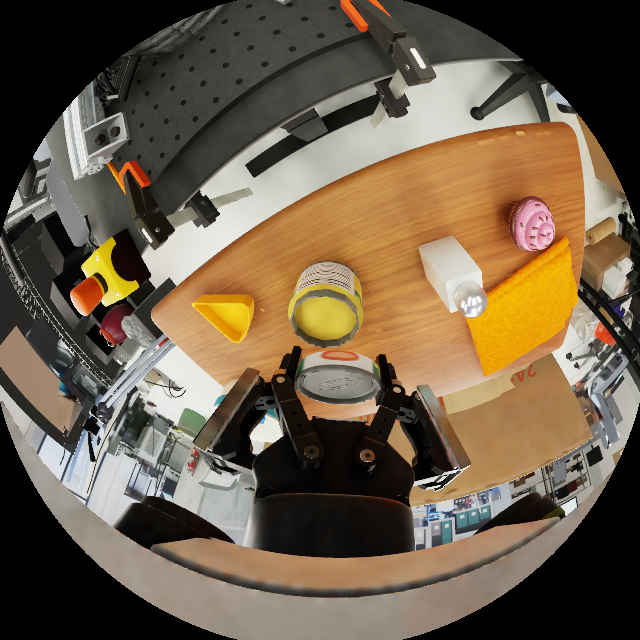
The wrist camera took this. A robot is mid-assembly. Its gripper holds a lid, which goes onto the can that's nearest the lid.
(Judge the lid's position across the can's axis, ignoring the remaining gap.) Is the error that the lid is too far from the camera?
Yes

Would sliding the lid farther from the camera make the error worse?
Yes

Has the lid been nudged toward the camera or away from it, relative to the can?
Away from it

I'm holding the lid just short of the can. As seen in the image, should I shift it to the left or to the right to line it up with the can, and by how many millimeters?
To the left, 14.9 mm

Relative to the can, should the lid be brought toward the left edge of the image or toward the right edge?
It should be brought toward the left edge.

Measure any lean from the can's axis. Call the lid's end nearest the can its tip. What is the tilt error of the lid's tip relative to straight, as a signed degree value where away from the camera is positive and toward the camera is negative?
-9°
